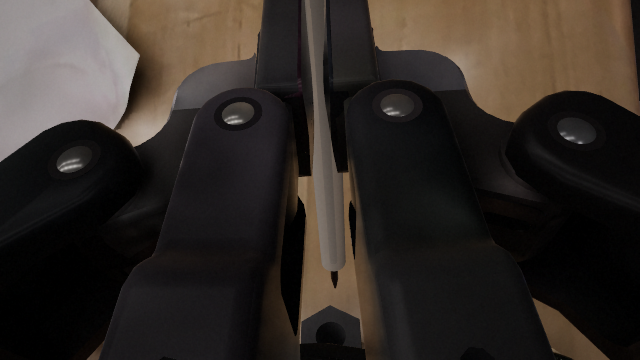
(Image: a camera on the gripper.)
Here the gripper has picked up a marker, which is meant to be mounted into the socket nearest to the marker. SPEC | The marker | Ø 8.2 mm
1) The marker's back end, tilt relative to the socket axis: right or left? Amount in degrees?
1° right

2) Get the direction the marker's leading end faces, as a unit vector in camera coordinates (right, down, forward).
[0.06, 0.73, 0.68]

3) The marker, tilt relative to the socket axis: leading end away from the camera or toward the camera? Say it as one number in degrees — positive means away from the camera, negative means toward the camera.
0

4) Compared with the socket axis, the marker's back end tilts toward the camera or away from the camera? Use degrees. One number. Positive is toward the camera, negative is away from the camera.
0

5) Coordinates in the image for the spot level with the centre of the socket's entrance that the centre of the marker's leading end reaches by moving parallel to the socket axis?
[339, 330]

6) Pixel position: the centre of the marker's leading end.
[335, 287]

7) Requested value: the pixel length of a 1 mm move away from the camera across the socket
2.3

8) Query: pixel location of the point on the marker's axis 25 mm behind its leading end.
[332, 244]

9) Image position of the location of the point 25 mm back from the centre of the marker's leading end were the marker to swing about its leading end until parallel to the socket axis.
[330, 244]

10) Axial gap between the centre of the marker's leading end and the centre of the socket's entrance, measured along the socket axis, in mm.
32.7 mm

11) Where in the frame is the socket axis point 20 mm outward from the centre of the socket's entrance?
[327, 311]

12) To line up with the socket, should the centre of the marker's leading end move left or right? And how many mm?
3.9 mm left

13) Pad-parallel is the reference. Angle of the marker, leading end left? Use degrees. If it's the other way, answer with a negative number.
0

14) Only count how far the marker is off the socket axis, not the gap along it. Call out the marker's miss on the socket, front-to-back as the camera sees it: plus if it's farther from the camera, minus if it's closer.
+1.7 mm
